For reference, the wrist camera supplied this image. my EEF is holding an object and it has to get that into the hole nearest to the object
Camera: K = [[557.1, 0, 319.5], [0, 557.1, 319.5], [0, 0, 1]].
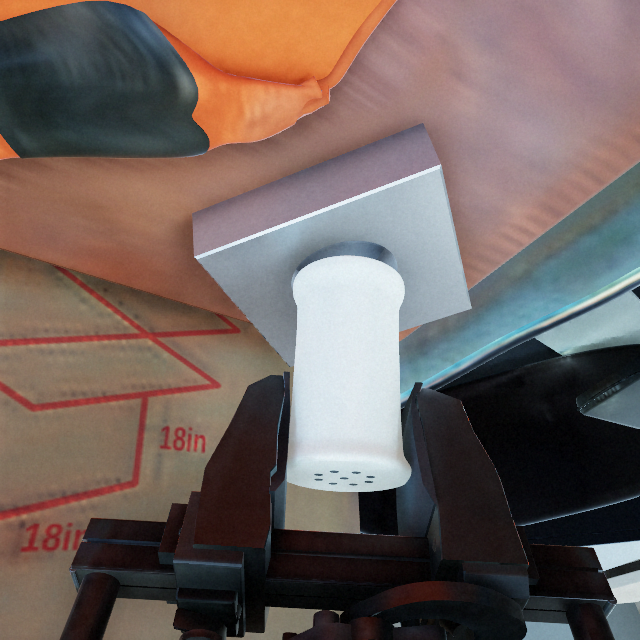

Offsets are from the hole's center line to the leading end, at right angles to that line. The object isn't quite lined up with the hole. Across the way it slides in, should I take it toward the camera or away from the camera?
away

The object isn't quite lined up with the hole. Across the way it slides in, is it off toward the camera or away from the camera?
toward

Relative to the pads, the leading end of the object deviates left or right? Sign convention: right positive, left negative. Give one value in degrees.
-0.4

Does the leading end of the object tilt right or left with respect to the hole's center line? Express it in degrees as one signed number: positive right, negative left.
12.5

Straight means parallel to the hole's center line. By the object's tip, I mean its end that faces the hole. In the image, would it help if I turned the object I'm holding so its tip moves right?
No

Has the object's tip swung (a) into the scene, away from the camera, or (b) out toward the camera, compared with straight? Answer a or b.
b

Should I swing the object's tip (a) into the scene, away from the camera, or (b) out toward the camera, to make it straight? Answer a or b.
a
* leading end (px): (348, 286)
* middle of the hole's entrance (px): (344, 278)
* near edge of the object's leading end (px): (340, 253)
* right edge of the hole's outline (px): (397, 265)
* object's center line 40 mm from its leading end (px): (345, 436)
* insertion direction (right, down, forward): [-0.16, -0.81, 0.57]
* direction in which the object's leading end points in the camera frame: [0.04, -0.88, 0.48]
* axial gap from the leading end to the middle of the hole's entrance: 7.7 mm
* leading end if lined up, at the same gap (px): (349, 300)
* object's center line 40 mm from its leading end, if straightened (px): (382, 427)
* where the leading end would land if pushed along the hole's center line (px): (343, 263)
